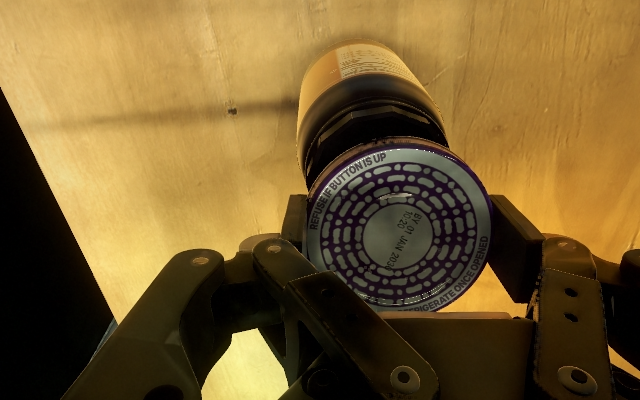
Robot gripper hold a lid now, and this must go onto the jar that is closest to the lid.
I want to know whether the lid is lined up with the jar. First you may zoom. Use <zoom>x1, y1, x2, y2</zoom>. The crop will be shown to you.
<zoom>250, 30, 540, 320</zoom>
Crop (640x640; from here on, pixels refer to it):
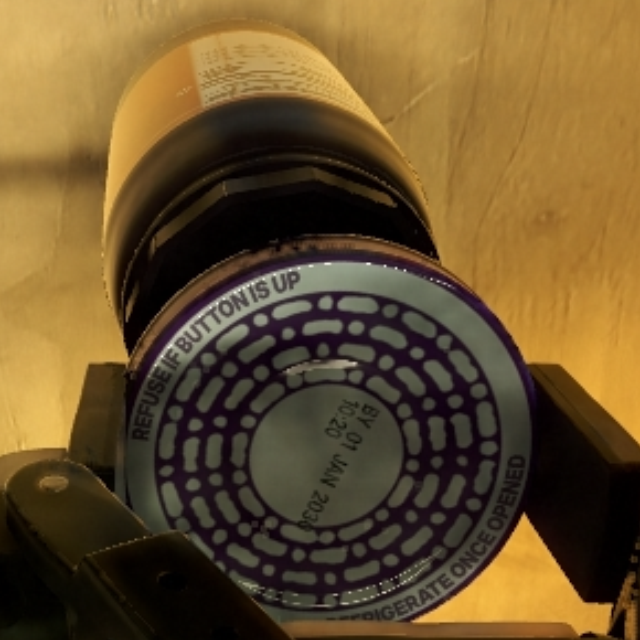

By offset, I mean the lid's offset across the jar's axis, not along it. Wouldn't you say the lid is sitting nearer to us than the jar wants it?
No

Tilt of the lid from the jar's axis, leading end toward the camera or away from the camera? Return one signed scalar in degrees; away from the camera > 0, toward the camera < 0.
12
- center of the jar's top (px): [287, 335]
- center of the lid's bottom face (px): [317, 437]
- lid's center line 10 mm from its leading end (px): [328, 461]
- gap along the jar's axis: 27 mm
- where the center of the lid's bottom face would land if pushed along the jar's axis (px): [294, 357]
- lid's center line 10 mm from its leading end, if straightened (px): [328, 473]
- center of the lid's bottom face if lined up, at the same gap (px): [310, 413]
